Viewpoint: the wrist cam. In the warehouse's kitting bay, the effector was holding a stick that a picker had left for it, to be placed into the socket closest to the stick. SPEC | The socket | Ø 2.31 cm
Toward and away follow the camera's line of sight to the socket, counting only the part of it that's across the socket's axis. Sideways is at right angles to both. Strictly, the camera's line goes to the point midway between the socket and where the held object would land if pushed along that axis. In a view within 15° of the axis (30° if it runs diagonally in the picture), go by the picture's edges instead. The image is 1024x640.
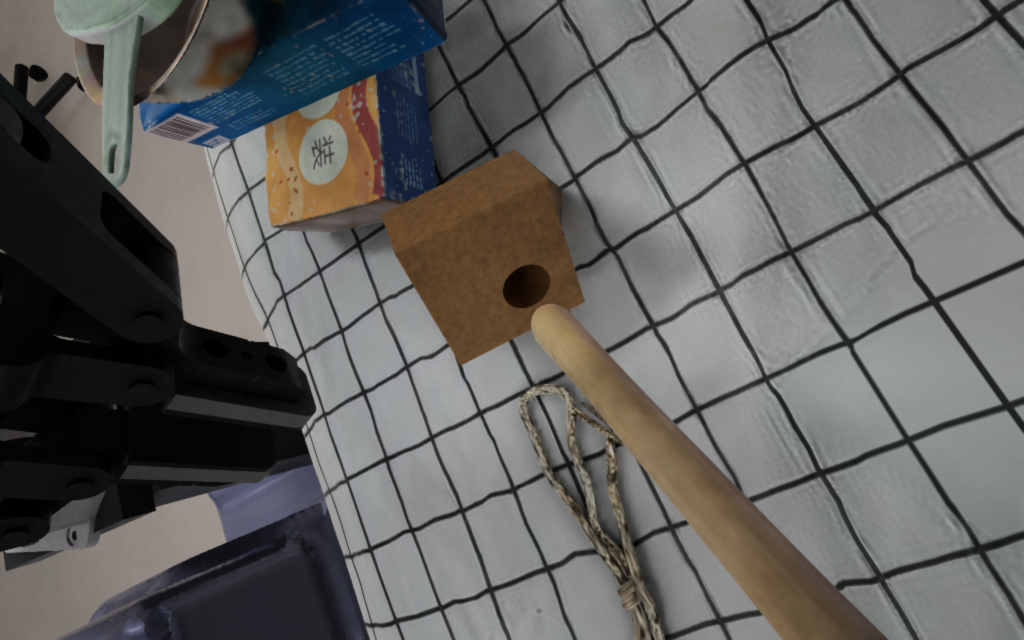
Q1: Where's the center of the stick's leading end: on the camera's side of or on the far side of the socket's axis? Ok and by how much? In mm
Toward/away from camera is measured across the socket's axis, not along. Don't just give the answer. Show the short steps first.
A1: Leading end at (544, 317), socket at (526, 286)
Gap along the axis ≈ 30.1 mm
Pushed straight in, it lands at (519, 280)
Its miss has a component of 9.9 px towards the camera
Scale that way ≈ 1.74 px/mm
Offset = 9.9 / 1.74 = 5.7 mm
Answer: Camera's side, 5.7 mm
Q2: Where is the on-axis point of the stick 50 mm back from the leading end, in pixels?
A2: (612, 392)
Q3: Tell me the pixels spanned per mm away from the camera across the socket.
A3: 1.7
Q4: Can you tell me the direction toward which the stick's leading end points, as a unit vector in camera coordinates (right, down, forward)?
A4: [-0.39, -0.50, 0.77]
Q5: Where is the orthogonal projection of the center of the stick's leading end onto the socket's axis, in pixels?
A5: (552, 324)
